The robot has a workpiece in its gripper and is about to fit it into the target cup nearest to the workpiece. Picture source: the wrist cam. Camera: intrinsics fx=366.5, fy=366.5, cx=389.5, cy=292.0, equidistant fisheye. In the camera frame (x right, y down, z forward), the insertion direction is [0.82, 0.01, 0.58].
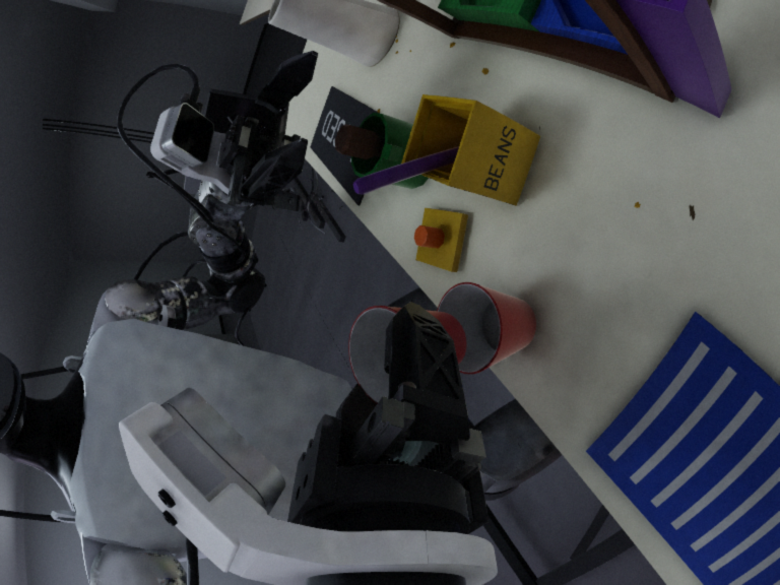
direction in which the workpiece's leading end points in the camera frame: [0.69, -0.09, 0.71]
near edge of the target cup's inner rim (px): (499, 324)
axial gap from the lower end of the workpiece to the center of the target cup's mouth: 6.5 mm
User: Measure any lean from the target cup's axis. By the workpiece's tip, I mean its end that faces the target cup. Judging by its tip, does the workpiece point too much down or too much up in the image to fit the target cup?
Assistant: up
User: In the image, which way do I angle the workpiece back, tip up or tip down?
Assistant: Tip down
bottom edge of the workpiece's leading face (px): (446, 369)
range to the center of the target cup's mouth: 21.5 cm
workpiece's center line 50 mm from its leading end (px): (382, 359)
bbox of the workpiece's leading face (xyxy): [419, 311, 467, 369]
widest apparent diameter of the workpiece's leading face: 59 px
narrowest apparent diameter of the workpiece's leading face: 47 px
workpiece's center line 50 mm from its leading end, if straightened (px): (371, 347)
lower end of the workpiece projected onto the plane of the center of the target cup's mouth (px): (449, 339)
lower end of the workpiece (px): (442, 340)
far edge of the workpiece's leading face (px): (419, 343)
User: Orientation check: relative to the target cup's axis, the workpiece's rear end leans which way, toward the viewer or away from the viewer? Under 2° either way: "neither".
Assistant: toward
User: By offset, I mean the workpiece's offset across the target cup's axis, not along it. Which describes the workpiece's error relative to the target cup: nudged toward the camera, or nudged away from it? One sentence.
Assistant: It's nudged away from the camera.
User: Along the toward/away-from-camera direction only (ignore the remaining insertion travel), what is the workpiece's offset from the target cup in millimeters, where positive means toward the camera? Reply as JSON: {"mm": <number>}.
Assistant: {"mm": -13.8}
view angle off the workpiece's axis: 38.0°
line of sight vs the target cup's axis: 43.3°
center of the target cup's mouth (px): (465, 328)
